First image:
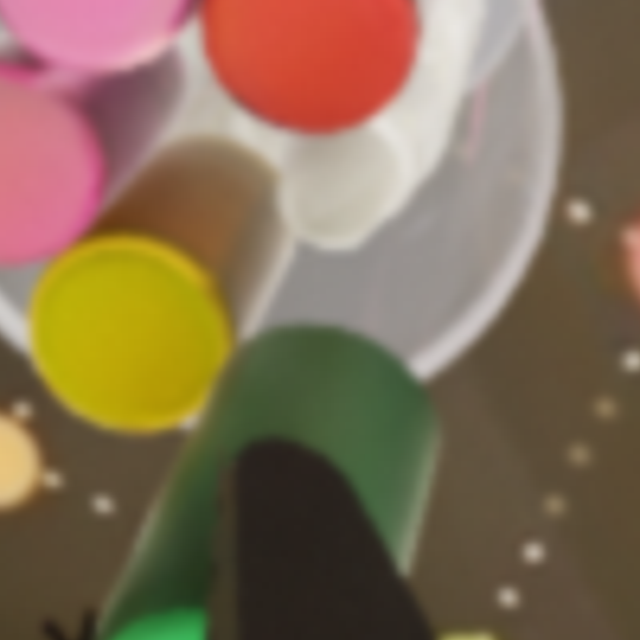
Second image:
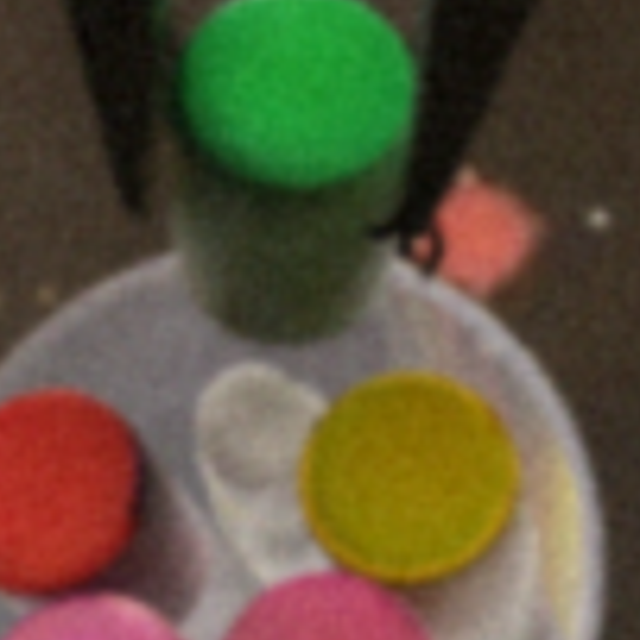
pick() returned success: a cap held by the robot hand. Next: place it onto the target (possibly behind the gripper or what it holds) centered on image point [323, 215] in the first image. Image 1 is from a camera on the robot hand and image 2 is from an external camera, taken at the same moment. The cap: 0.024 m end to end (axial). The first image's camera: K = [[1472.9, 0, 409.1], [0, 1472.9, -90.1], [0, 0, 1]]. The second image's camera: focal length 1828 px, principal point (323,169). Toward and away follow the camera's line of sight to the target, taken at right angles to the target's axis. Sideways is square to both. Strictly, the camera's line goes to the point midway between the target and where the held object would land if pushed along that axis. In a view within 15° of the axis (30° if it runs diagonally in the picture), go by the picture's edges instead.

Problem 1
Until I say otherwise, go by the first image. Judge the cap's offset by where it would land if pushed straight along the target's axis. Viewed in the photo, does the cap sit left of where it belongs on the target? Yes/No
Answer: No
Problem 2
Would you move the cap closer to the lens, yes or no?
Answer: Yes
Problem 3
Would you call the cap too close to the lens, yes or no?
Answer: No
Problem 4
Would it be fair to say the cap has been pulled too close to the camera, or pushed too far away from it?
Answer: pushed
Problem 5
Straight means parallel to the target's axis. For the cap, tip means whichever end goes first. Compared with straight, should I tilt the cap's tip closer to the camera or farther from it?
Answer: Farther from the camera.
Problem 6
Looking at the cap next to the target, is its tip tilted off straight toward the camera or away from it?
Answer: Its tip is tilted off toward the camera.
